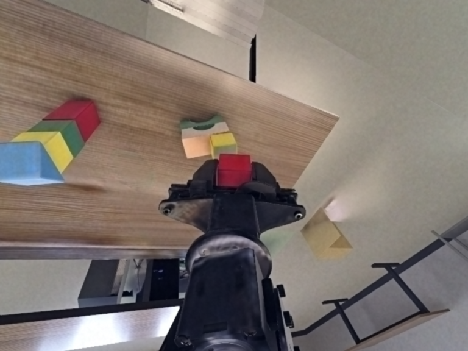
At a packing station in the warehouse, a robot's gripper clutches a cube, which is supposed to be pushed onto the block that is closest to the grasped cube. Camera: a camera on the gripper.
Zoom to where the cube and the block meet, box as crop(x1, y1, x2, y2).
crop(180, 110, 280, 210)
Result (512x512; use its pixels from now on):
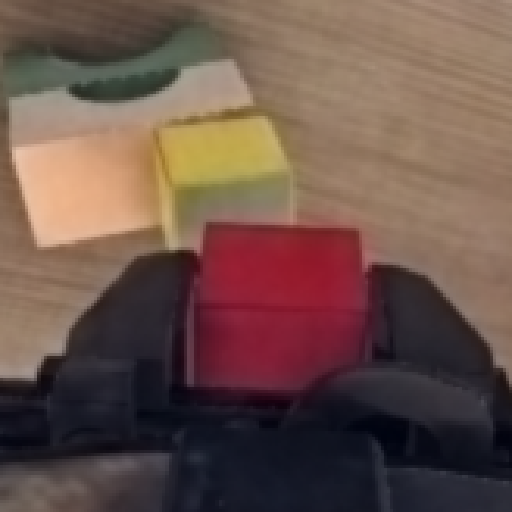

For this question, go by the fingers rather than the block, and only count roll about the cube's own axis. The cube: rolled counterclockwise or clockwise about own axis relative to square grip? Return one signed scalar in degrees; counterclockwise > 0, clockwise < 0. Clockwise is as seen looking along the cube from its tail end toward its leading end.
0

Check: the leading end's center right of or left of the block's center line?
Right

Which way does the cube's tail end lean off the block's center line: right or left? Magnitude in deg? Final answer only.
12° left

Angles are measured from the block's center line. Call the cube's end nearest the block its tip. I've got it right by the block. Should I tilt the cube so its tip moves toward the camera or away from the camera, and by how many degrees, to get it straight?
Tip toward the camera, 7°

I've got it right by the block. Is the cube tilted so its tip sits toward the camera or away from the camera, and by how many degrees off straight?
Tip away from the camera, 7°

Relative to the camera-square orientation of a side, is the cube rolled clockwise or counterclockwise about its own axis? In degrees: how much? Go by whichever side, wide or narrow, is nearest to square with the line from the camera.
2° clockwise

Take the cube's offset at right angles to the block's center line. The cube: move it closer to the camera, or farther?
Farther

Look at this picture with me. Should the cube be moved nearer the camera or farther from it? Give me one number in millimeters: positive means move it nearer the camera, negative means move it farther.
-8 mm

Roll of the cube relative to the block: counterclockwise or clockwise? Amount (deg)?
5° clockwise

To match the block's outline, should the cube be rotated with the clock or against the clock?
against

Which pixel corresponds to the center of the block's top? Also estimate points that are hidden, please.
(235, 234)

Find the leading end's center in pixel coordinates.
(279, 284)

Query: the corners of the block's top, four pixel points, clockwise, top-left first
(167, 186), (295, 170), (297, 276), (178, 294)

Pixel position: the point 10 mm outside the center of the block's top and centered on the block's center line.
(243, 257)

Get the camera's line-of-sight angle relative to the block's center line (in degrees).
34

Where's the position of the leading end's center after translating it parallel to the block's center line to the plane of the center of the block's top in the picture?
(246, 198)

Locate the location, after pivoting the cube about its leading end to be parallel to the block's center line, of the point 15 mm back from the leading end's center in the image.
(295, 329)
